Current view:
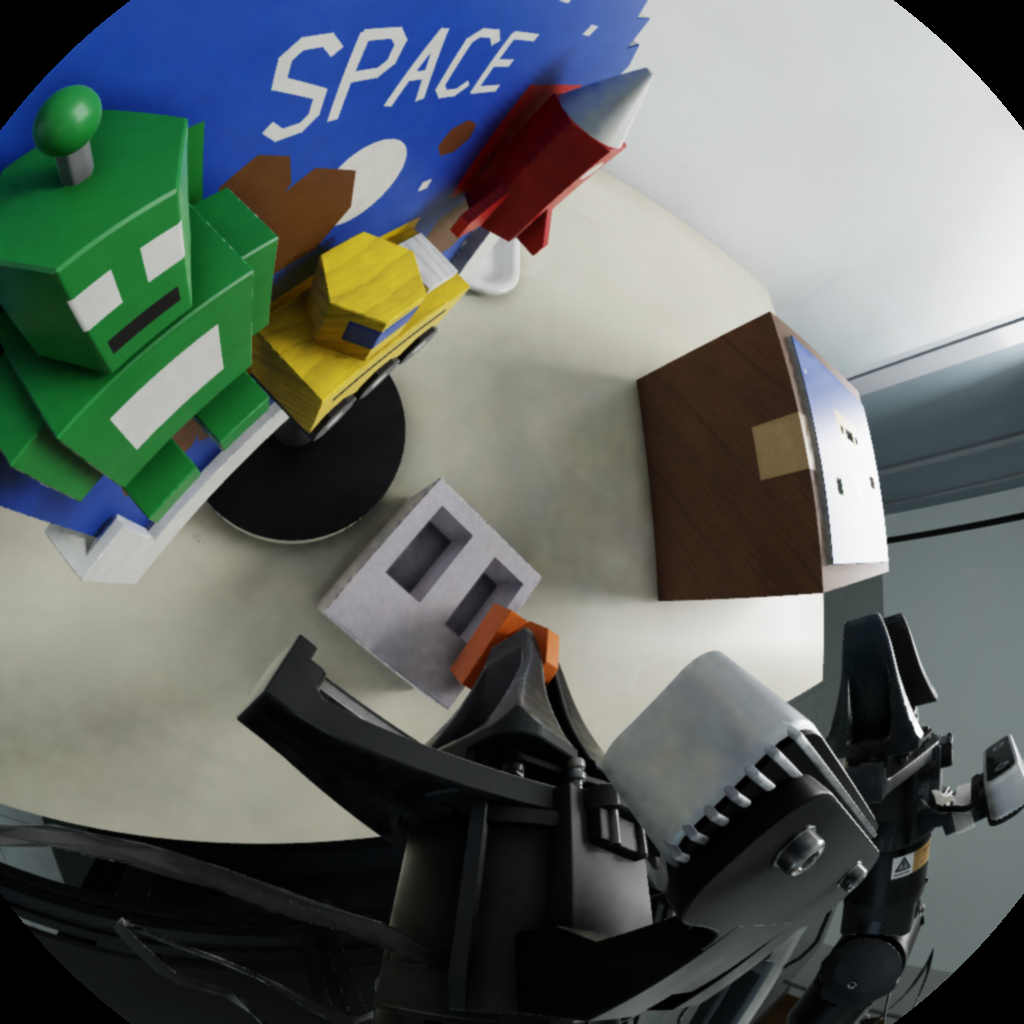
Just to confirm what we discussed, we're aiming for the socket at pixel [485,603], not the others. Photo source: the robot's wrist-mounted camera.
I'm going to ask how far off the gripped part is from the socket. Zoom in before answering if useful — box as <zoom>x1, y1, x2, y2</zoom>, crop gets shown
<zoom>310, 470, 650, 810</zoom>
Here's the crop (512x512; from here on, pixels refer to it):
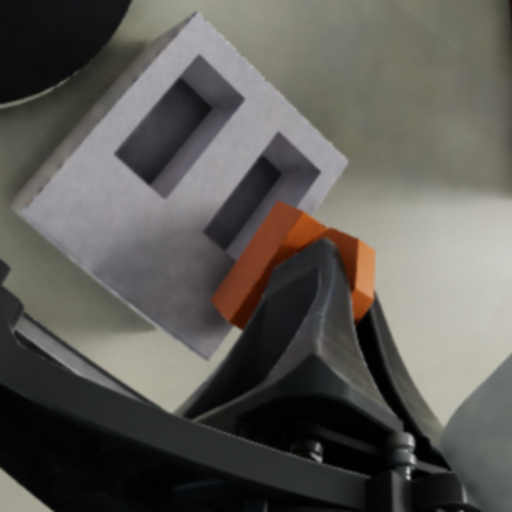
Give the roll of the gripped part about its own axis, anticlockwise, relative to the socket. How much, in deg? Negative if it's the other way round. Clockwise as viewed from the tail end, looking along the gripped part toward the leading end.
7
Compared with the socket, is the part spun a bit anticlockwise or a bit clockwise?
anticlockwise
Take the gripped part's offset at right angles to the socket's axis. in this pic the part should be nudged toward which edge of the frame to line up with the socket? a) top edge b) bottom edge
a
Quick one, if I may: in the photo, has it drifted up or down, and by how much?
Down, 21.1 mm
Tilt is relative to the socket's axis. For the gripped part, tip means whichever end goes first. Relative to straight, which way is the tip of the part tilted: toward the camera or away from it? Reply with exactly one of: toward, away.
away
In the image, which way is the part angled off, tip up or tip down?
Tip up
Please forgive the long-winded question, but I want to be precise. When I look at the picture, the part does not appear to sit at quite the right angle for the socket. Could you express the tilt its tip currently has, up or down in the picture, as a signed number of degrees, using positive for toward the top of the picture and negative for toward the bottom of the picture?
+9°
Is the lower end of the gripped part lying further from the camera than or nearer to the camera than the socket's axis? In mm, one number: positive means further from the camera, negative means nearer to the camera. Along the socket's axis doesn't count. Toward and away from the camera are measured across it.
-0.1
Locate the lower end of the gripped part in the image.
[264, 264]
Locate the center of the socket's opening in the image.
[264, 200]
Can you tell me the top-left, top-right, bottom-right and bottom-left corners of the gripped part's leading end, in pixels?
[277, 199], [318, 227], [252, 326], [209, 301]
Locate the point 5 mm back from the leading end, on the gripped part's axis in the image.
[270, 268]
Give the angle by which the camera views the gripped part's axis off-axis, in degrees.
25
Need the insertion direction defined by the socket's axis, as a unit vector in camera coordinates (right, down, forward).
[-0.50, 0.16, 0.85]
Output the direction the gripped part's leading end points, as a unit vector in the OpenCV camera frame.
[-0.40, 0.03, 0.92]
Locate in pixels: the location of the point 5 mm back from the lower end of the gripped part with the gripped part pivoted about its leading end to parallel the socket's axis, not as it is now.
[271, 265]
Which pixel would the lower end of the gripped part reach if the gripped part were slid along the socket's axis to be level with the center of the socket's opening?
[255, 262]
